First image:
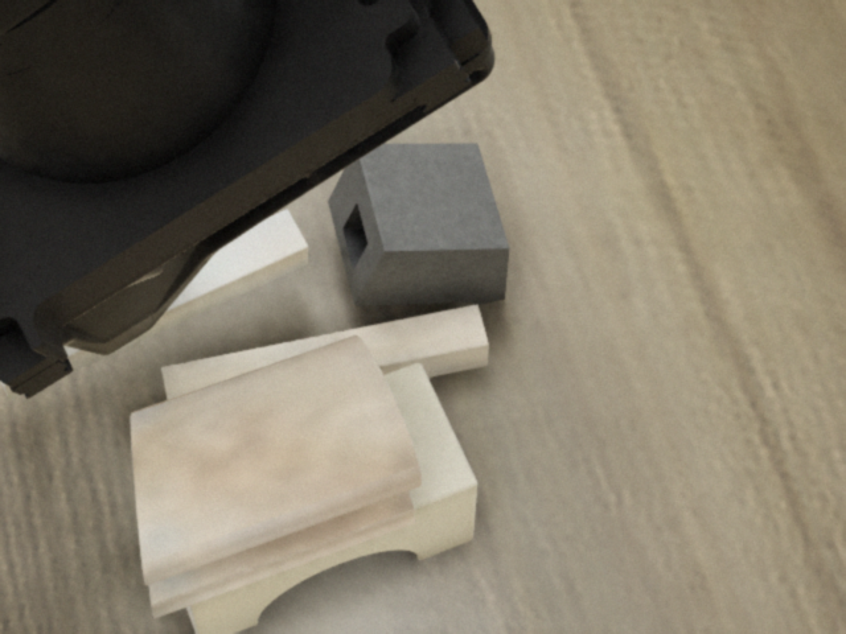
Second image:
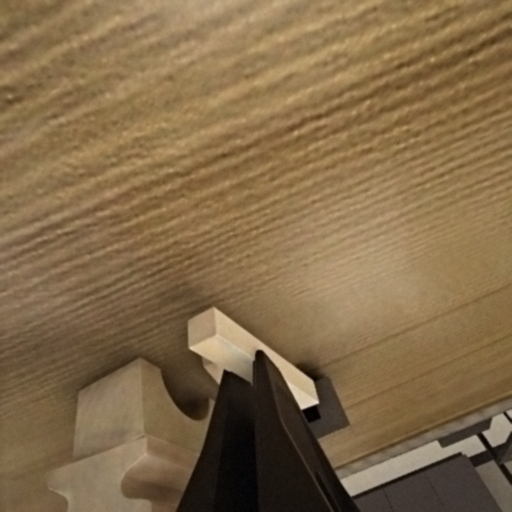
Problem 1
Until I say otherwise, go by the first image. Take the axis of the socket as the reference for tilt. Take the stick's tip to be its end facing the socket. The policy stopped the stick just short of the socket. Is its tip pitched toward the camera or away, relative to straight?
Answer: Its tip is pitched toward the camera.
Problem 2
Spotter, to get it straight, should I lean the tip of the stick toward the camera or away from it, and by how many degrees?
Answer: Away from the camera, 8°
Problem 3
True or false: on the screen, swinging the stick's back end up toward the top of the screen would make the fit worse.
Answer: False
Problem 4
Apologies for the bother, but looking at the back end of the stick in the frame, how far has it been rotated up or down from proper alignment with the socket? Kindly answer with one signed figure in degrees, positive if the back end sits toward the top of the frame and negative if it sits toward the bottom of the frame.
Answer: -23°
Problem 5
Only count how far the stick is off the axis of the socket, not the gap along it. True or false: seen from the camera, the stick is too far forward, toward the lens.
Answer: False
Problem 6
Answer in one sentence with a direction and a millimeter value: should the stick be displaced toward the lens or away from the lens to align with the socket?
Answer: It should be displaced 6 mm toward the lens.
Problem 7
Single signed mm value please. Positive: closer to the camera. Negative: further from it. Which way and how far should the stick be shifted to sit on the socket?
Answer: 6
